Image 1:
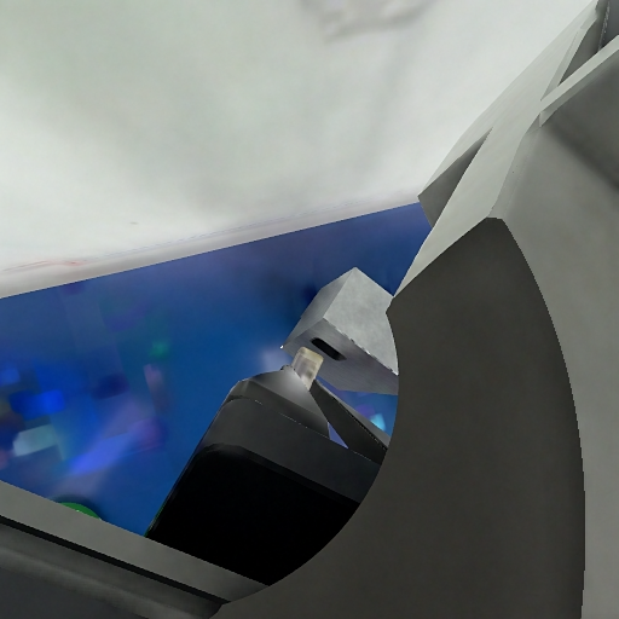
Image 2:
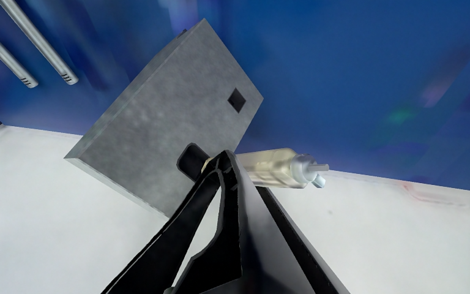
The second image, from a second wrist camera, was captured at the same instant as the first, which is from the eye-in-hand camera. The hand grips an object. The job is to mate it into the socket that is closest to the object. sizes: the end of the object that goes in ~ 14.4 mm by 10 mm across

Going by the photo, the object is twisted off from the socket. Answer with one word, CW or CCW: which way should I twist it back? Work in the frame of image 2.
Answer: CW
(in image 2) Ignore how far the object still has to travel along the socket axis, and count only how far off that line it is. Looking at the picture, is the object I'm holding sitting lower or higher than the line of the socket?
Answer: lower
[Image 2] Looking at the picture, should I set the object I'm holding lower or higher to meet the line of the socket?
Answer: higher
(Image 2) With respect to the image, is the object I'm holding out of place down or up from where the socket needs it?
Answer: down
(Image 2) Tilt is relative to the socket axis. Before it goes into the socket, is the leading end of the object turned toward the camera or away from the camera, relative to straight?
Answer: away
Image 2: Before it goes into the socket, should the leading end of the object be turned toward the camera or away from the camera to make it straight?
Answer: toward
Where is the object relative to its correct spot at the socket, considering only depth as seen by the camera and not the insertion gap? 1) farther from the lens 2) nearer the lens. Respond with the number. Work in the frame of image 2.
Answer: 1
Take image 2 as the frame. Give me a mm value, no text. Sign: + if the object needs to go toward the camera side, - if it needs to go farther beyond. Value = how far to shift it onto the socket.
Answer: 5.9
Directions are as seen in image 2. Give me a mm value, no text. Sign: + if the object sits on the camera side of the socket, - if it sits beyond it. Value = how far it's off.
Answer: -5.9
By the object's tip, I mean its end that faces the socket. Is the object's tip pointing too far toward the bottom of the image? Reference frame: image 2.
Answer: Yes
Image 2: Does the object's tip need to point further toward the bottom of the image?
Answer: No
